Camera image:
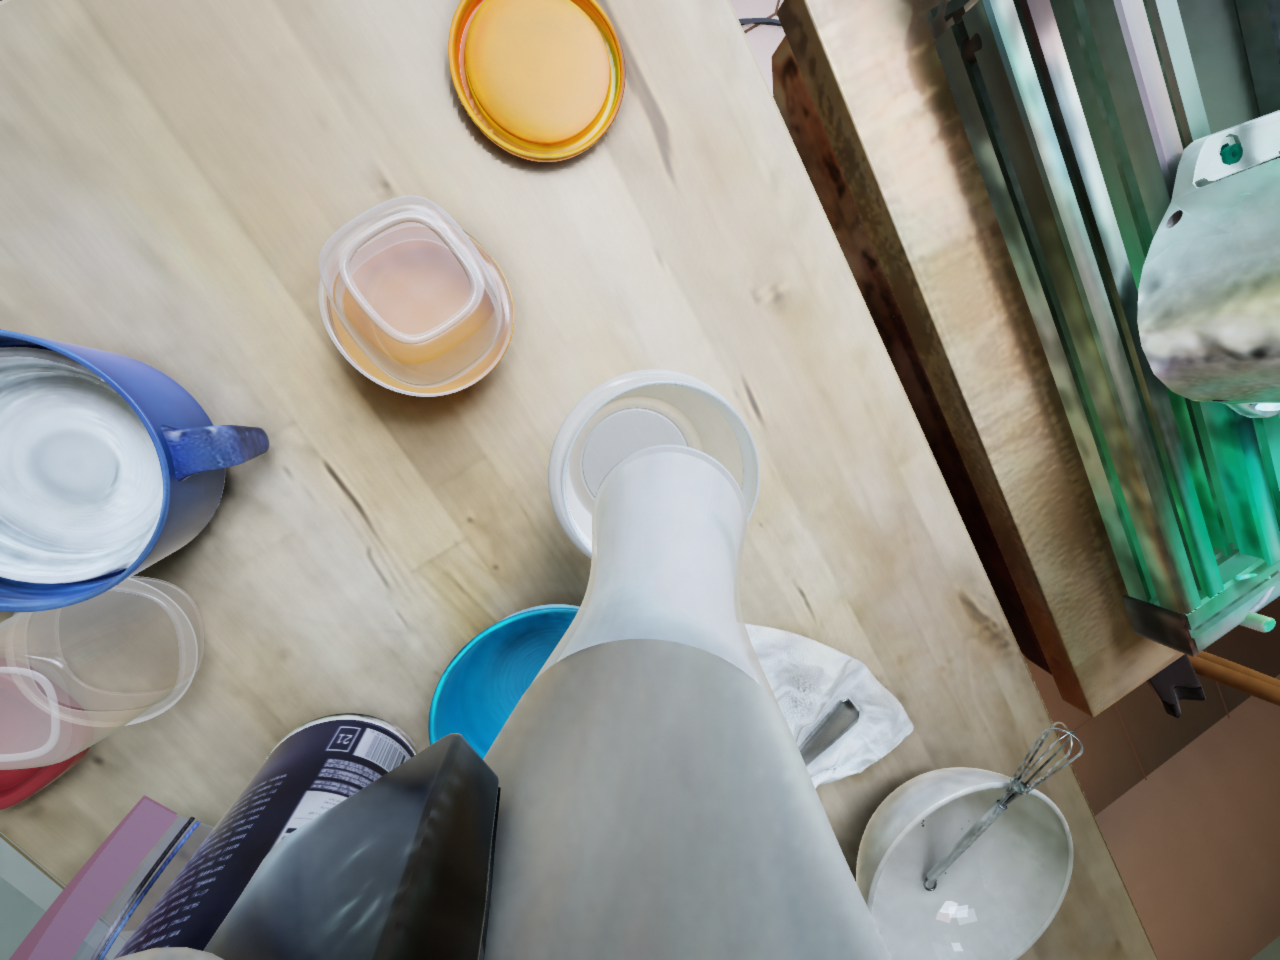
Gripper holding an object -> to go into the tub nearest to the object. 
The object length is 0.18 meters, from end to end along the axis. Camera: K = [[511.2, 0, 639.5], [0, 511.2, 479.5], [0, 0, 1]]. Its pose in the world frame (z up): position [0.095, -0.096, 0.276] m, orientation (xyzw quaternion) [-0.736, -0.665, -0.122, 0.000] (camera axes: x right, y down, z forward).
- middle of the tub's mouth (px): (664, 483)
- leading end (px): (668, 519)
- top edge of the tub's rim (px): (665, 382)
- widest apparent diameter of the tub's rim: 197 px
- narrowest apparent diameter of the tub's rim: 186 px
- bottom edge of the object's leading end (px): (668, 589)
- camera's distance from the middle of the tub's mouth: 21.6 cm
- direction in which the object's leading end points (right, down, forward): [0.08, -0.25, 0.96]
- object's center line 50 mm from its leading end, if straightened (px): (706, 558)
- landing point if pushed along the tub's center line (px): (662, 513)
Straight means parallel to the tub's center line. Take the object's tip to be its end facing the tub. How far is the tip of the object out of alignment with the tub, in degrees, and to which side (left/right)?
15 degrees, right
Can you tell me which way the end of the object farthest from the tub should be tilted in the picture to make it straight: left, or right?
Right
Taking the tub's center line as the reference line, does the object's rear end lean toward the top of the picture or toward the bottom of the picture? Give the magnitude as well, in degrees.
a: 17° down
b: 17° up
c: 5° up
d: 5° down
d
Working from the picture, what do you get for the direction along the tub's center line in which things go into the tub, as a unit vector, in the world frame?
[0.00, 0.00, -1.00]
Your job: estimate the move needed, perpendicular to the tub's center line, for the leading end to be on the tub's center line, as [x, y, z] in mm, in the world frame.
[-12.9, 1.9, 0.0]
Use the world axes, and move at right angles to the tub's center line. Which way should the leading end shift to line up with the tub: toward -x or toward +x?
-x
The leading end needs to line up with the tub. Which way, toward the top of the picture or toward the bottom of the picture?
up
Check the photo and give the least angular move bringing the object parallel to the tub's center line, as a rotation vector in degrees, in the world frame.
[-15, -4, 0]
